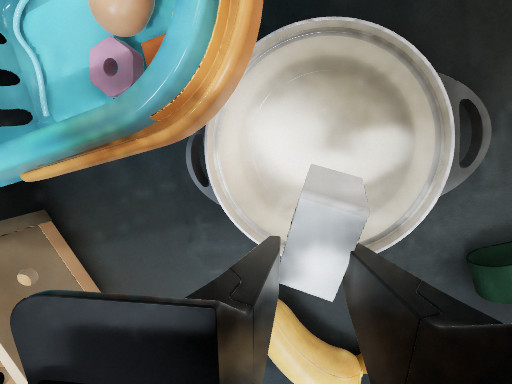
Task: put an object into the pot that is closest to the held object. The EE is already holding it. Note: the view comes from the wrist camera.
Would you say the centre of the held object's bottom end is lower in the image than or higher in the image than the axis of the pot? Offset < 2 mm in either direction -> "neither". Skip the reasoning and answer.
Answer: lower
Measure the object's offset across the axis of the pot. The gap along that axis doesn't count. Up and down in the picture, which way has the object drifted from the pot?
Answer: Down
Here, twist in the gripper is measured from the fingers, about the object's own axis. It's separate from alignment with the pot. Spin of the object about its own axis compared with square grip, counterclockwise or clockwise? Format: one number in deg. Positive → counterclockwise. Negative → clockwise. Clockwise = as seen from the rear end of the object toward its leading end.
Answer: -12
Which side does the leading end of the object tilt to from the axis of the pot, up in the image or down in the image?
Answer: up
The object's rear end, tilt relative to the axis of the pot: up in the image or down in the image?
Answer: down
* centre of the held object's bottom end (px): [323, 208]
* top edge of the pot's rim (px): [321, 20]
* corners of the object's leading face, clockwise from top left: [311, 162], [361, 176], [333, 249], [289, 235]
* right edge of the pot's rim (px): [450, 152]
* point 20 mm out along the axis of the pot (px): [312, 152]
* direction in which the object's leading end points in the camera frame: [0.26, -0.34, 0.90]
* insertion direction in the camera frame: [0.26, -0.19, 0.95]
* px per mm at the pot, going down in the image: 2.1
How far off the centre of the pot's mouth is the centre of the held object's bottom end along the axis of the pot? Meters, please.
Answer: Hard to tell from nearly end-on: roughly 0.0040 to 0.0190 m. A look from the side would settle it.
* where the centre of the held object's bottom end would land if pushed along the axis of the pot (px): [324, 200]
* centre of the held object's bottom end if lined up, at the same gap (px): [313, 152]
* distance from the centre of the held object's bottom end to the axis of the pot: 0.0247 m
